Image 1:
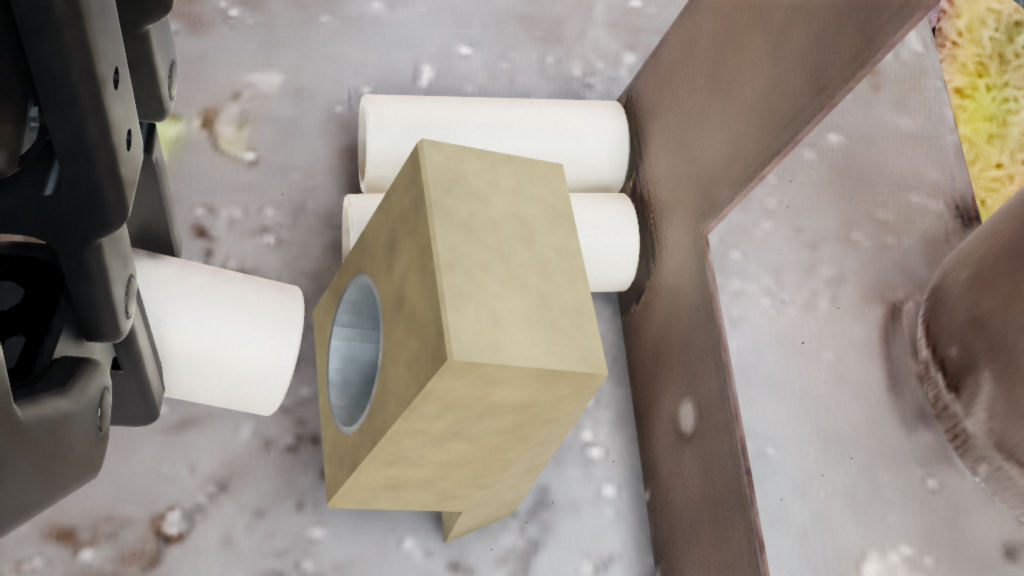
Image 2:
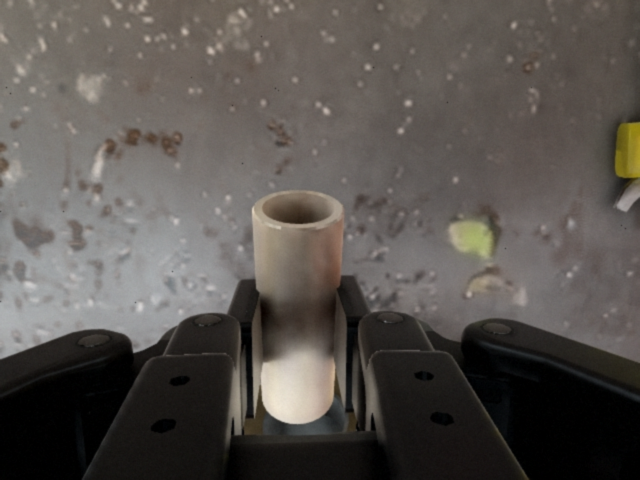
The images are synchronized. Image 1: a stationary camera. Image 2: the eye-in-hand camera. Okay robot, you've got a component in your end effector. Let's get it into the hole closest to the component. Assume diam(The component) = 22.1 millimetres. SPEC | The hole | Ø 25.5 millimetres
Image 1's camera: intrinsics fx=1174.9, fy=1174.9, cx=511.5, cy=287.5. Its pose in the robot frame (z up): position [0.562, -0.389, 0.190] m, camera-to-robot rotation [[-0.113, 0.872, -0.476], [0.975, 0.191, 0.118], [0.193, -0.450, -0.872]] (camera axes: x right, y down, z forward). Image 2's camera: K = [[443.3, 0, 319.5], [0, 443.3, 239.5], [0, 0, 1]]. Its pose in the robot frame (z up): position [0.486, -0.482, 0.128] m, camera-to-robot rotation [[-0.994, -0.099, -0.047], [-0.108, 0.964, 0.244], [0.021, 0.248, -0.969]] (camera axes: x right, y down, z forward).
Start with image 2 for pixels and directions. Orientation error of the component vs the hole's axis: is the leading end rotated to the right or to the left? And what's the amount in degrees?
left, 8°

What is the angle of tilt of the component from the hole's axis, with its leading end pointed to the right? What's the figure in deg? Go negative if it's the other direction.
-8

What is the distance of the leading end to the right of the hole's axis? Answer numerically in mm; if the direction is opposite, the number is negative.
-0.9

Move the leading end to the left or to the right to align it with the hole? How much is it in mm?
right, 0.9 mm
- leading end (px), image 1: (284, 351)
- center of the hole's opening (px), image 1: (353, 352)
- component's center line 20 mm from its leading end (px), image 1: (163, 325)
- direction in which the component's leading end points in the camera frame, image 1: [0.90, 0.23, 0.38]
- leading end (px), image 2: (297, 394)
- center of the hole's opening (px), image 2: (305, 420)
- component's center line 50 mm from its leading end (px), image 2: (298, 257)
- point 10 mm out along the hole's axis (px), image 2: (301, 399)
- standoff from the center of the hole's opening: 12.3 mm
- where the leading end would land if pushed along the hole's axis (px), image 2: (302, 420)
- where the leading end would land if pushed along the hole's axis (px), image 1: (353, 357)
